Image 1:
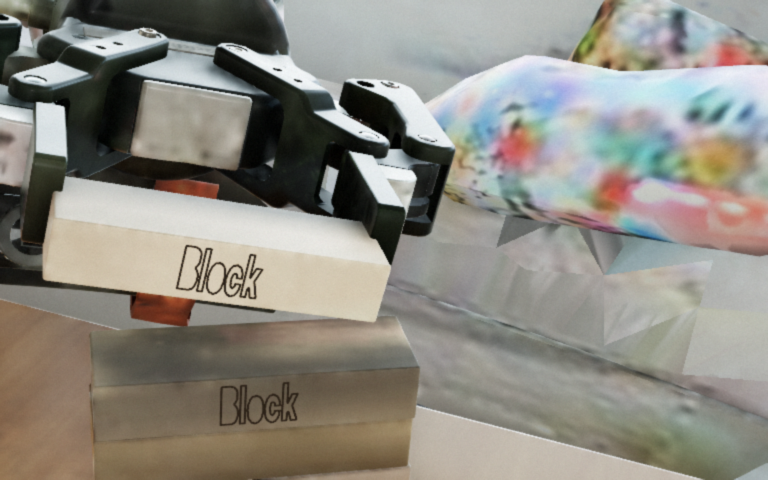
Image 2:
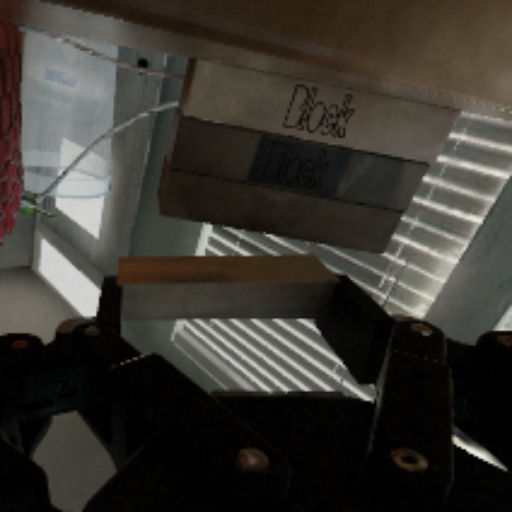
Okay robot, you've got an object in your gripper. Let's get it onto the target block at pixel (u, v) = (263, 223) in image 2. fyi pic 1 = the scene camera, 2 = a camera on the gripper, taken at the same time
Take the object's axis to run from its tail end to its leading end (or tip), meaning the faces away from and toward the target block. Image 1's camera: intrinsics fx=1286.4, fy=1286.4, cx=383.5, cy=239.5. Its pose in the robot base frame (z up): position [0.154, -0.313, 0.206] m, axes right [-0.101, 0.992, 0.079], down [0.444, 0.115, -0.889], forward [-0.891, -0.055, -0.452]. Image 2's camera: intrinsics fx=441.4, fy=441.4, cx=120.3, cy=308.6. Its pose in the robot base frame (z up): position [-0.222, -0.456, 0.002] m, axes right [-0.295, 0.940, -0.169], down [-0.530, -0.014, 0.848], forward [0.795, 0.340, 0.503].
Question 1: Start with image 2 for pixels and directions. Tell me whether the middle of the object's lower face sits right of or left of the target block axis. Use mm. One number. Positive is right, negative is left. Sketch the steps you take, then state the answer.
Leading end at x=221, y=267, target block at x=263, y=223
Gap along the axis ≈ 17.6 mm
Pushed straight on, it lands at x=236, y=221
Its miss has a component of 26.7 px left
Scale that way ≈ 2.99 px/mm
Offset = 26.7 / 2.99 = 8.9 mm
Answer: -8.9
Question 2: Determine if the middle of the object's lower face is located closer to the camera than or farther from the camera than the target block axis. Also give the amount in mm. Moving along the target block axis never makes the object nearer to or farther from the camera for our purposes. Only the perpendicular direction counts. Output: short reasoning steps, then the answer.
Image 2: leading end at x=221, y=267, target block at x=263, y=223
Image 1: leading end at x=209, y=278, target block at x=254, y=348
Let g be the gap along the axis, d the offset away from image 2's camera, and s the offset to the right in image 2
s ≈ -8.9 mm
In image 2 it looks 18.7 mm out along the axis: 0.96 g - 0.26 d - 0.01 s = 18.7
In image 1 it looks -10.8 mm across the axis (right is positive): 0.46 d + 0.89 s = -10.8
Solving: g = 17.7 mm, d = -6.3 mm
Answer: Closer, 6.3 mm
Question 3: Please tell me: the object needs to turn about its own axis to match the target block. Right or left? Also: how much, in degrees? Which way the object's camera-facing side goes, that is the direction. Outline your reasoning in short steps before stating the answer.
Across its leading end, its midline runs from x=117, y=269 to x=327, y=266
Matched to the target block, that would run from x=117, y=268 to x=327, y=266
So it's rolled about 0°
Answer: 0°
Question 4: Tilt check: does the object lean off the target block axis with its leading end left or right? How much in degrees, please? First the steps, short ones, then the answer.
Leading end at x=221, y=267
10 mm back along its center line: x=219, y=292
If it were straight, that would be at x=213, y=291
The difference has a component of 5.4 px right
At about 2.76 px/mm, that's 5.4 / 2.76 = 2.0 mm
Its tail end leans asin(2.0 / 10) = 12° that way, so its leading end points left
Answer: Left, 12°
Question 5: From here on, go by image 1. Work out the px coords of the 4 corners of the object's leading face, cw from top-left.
x=42, y=232, x=353, y=275, x=375, y=323, x=42, y=281
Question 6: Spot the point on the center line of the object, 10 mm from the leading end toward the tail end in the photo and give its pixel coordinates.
x=218, y=239
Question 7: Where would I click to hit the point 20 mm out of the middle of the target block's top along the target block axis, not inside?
x=257, y=273
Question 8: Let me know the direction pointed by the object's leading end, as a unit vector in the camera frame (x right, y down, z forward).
[-0.26, 0.89, 0.37]
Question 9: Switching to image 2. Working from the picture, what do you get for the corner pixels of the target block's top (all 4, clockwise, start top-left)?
x=155, y=193, x=352, y=229, x=384, y=256, x=158, y=216
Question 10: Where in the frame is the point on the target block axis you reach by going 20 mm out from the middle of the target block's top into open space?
x=245, y=274
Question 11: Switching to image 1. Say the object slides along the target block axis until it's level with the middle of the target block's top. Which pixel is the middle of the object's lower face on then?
x=208, y=344
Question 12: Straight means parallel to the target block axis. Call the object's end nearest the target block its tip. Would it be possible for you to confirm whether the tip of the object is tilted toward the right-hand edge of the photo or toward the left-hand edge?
It is tilted toward the left-hand edge.
